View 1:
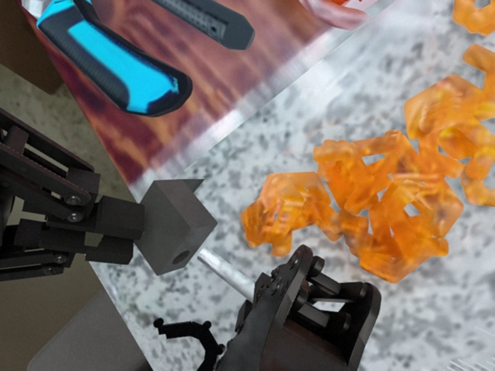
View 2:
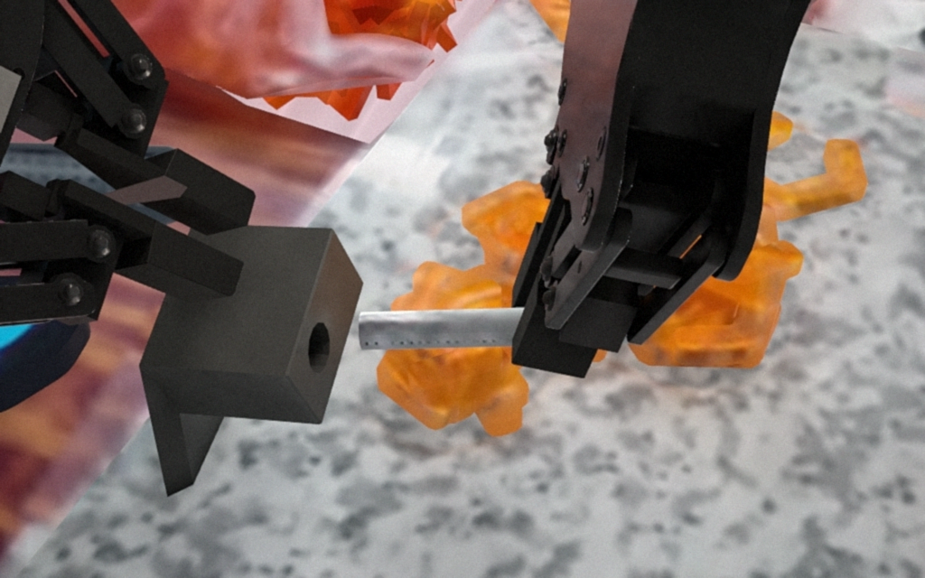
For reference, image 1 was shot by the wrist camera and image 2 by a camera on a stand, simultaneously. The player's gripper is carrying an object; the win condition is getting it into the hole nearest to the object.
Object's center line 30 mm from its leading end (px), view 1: (249, 290)
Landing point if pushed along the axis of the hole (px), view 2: (338, 329)
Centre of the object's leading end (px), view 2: (362, 331)
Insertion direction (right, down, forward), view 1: [-0.62, -0.68, 0.38]
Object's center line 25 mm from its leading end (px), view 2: (483, 327)
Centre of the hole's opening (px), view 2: (319, 347)
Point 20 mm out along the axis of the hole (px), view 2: (412, 353)
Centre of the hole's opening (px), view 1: (181, 257)
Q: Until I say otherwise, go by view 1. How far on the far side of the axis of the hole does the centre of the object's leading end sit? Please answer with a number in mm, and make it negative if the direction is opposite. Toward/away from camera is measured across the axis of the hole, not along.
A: -0.5
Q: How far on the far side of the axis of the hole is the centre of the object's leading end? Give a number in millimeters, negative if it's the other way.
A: -0.5
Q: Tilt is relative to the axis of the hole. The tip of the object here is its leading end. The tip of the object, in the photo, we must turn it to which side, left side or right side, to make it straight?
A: right
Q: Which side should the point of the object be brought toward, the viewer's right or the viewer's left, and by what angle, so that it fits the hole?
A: The viewer's right, 13°
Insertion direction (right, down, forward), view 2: [-0.94, -0.05, 0.33]
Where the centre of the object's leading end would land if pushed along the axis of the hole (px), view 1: (196, 245)
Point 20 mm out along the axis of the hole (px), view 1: (204, 288)
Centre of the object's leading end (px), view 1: (202, 253)
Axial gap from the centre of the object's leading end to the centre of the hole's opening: 5.3 mm
